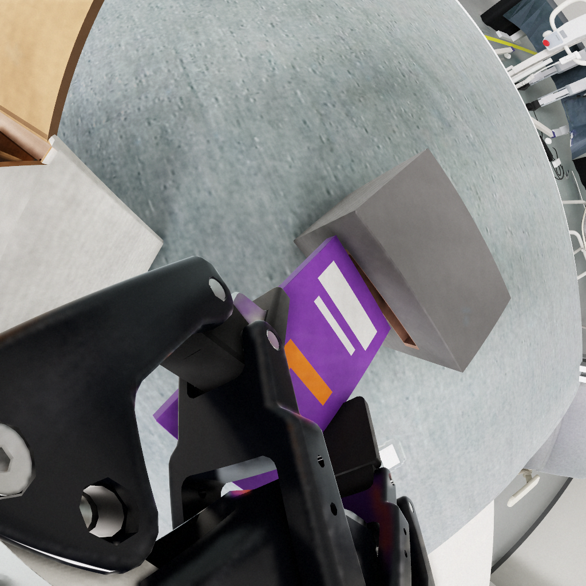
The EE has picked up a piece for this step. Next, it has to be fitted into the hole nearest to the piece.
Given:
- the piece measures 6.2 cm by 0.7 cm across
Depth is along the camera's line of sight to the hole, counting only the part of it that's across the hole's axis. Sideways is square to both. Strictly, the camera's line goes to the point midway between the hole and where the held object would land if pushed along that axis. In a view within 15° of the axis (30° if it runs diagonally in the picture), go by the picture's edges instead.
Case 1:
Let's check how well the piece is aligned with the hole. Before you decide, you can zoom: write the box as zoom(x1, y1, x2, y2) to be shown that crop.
zoom(210, 150, 530, 470)
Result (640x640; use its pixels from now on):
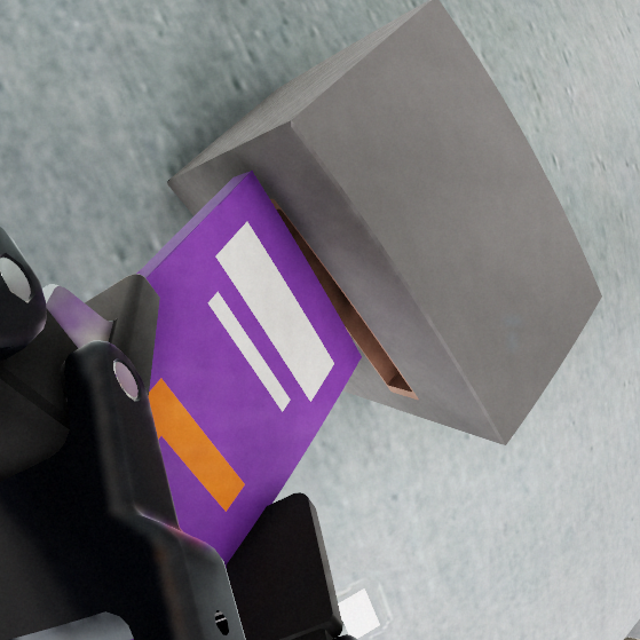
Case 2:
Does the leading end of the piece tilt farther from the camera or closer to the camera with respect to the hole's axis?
farther
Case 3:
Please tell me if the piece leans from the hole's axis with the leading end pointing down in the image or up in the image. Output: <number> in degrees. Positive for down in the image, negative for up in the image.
-7
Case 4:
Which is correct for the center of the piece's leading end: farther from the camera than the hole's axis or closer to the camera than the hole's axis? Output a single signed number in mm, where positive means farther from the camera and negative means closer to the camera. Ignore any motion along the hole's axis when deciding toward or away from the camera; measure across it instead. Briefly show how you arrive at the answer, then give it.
Leading end at (303, 271), hole at (340, 306)
Gap along the axis ≈ 4.1 mm
Pushed straight in, it lands at (313, 261)
Its miss has a component of 12.4 px closer to the camera
Scale that way ≈ 1.36 px/mm
Offset = 12.4 / 1.36 = 9.1 mm
Answer: -9.1
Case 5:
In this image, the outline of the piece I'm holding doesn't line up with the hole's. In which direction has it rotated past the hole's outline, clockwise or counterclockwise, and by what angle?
Clockwise, 7°.
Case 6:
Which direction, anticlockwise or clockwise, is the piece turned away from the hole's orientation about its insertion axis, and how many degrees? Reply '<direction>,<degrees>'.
clockwise,7
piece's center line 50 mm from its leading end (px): (198, 411)
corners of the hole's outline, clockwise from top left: (259, 213), (280, 208), (413, 392), (387, 385)
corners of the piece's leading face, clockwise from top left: (233, 177), (252, 169), (362, 356), (343, 357)
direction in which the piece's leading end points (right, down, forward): [0.58, -0.62, 0.53]
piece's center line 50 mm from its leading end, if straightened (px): (166, 406)
